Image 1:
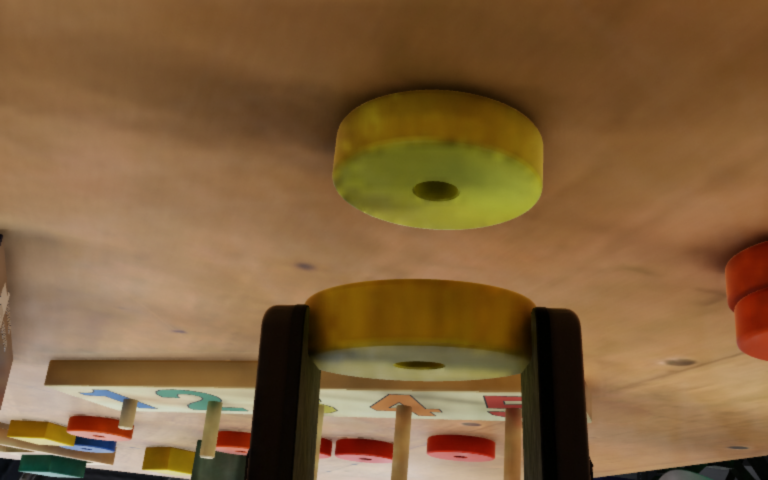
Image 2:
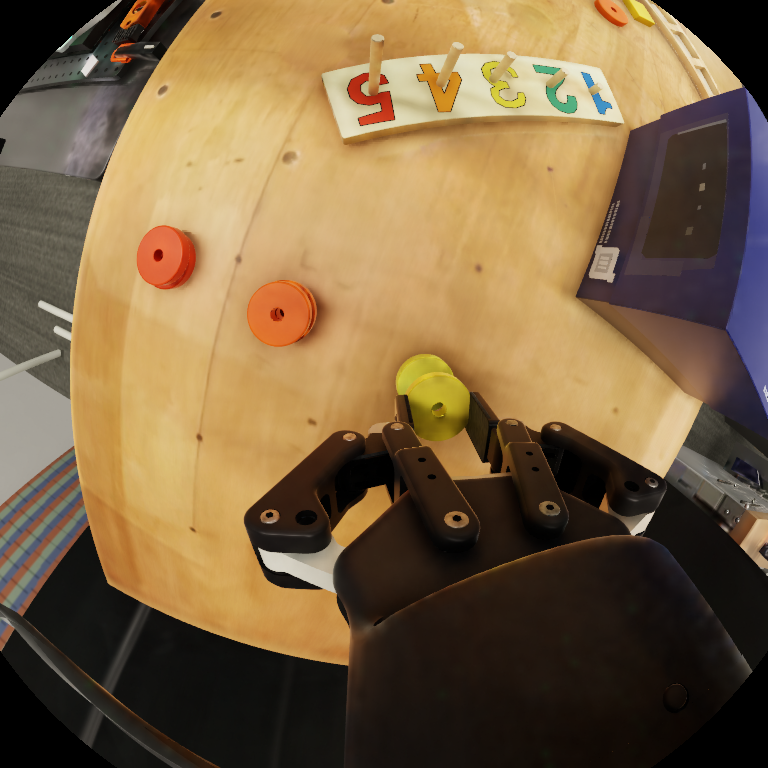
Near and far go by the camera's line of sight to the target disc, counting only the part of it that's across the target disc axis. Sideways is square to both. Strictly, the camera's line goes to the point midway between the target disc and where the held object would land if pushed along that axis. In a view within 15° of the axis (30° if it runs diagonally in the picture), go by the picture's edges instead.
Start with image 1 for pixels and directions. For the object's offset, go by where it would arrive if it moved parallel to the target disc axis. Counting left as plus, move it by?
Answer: -1.3 mm
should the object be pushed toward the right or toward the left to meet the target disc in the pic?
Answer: toward the right
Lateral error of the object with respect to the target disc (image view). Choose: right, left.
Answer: Left
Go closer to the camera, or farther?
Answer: Farther.
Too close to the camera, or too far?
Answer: Too close.
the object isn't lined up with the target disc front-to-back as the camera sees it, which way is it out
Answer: forward, toward the camera
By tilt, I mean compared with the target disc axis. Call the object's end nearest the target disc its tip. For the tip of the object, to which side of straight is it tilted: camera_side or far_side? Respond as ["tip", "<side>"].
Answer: ["tip", "camera_side"]
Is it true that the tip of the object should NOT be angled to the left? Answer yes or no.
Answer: yes
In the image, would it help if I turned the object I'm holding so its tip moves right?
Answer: Yes
